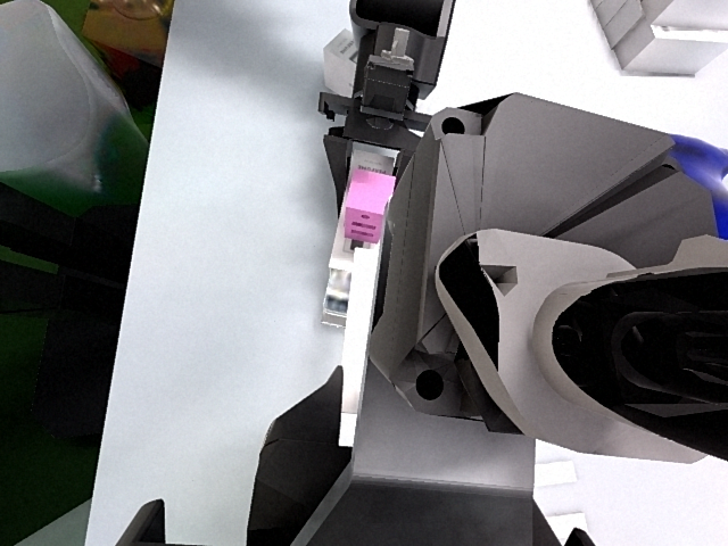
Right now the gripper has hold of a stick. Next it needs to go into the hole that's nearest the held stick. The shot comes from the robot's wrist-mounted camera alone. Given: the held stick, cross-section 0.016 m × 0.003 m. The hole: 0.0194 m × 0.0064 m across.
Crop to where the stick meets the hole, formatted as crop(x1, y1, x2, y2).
crop(310, 210, 440, 340)
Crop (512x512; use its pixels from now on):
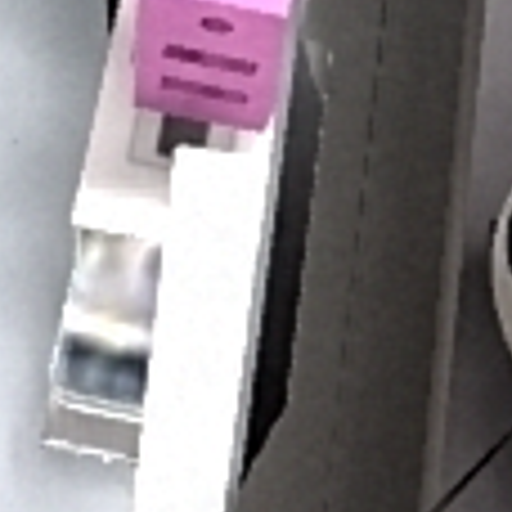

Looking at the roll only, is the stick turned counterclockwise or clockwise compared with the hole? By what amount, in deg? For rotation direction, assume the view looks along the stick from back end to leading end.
0 degrees

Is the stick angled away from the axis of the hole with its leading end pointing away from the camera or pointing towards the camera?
Away

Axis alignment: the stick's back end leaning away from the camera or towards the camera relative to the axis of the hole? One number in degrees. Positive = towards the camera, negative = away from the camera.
18

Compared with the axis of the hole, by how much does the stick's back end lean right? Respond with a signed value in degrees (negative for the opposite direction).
5

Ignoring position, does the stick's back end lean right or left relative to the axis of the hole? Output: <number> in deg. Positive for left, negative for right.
-5

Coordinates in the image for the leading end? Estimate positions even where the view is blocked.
[216, 155]

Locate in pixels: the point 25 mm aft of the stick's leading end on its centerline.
[206, 263]

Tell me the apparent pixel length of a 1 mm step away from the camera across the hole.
2.2

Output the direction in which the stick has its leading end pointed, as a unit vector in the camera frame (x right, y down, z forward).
[0.07, -0.83, 0.56]

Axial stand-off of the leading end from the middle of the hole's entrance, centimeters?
1.99 cm

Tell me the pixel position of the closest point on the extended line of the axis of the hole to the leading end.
[190, 151]
